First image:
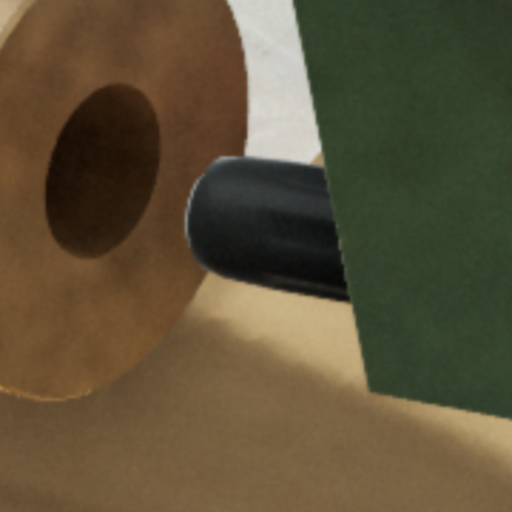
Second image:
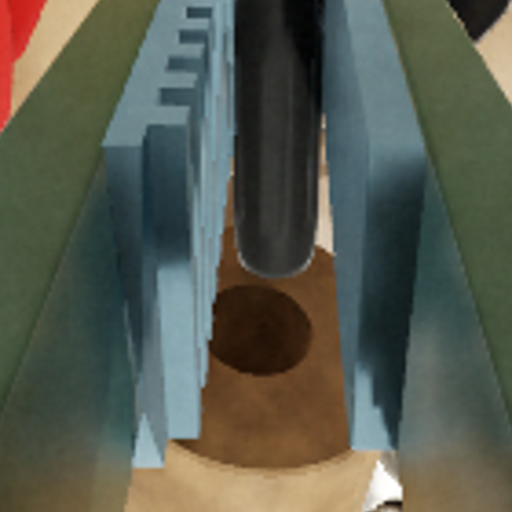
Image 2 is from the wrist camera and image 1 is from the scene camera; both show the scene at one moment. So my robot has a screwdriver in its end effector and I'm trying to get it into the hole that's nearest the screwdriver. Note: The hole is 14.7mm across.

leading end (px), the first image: (206, 212)
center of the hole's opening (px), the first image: (103, 171)
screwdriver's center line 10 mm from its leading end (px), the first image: (316, 230)
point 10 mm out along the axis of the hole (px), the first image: (199, 201)
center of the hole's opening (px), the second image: (256, 326)
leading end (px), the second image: (275, 258)
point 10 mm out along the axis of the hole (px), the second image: (269, 266)
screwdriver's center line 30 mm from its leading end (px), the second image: (276, 40)
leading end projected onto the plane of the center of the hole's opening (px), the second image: (261, 324)
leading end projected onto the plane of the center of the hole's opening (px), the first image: (99, 179)

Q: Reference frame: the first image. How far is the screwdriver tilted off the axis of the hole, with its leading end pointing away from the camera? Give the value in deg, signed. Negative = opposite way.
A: -7

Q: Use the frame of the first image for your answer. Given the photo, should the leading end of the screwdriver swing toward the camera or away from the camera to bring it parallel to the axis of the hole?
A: away

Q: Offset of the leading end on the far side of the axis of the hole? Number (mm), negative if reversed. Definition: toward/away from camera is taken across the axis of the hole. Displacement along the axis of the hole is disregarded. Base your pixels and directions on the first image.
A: -0.2

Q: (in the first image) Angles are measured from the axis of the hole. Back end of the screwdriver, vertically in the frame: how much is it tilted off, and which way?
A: 7°, up

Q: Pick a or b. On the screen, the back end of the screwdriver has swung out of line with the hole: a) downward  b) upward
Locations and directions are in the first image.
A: b

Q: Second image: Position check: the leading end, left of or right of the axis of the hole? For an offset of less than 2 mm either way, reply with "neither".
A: neither
